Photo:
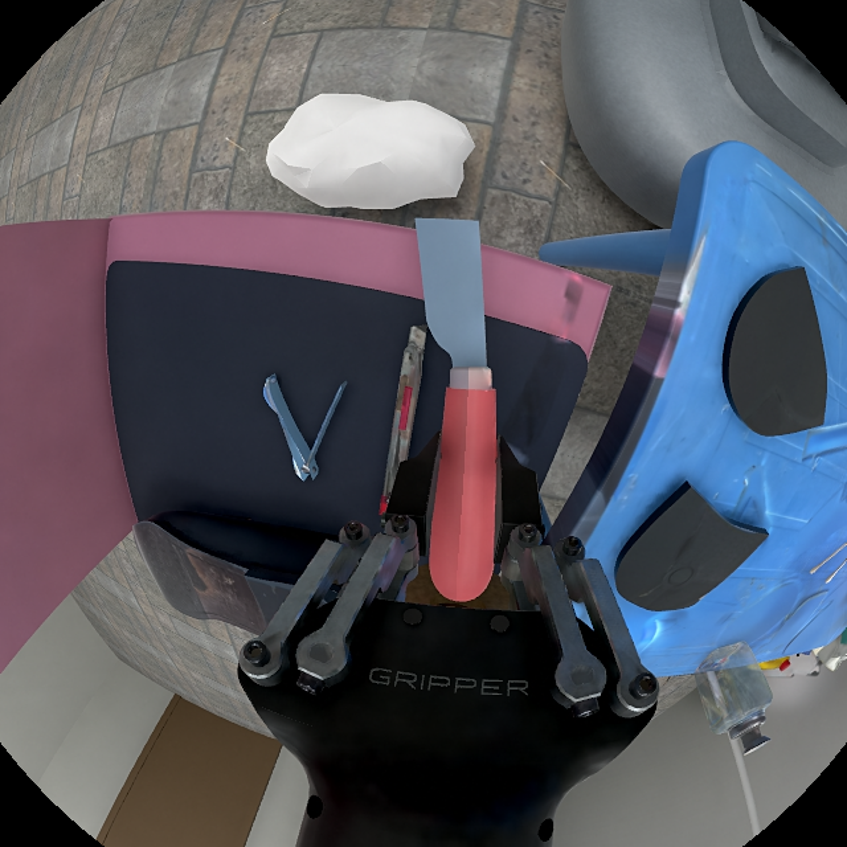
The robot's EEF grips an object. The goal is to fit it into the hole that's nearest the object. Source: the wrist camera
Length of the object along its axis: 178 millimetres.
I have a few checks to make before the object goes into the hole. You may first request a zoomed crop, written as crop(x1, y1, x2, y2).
crop(320, 380, 620, 680)
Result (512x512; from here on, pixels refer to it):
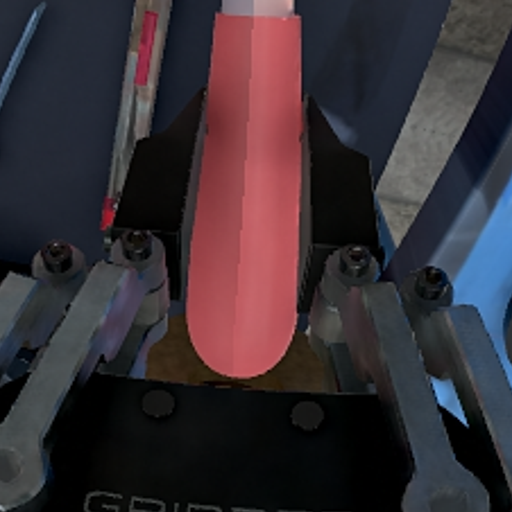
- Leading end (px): (238, 366)
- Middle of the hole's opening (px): (237, 390)
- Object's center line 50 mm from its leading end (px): (244, 218)
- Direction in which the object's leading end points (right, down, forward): [0.01, 0.98, 0.20]
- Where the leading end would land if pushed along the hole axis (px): (232, 384)
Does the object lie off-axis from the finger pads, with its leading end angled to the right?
Yes
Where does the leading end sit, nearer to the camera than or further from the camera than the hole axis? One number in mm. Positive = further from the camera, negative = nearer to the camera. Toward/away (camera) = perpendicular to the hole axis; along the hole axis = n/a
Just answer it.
+1.9
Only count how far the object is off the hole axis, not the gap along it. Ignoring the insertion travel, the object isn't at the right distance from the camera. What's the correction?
Bring it closer to the camera.
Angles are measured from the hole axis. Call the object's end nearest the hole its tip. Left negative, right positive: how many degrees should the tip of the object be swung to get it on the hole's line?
-10°
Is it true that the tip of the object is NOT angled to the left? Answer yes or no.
yes
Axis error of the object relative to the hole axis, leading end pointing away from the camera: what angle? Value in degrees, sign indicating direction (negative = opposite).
-10
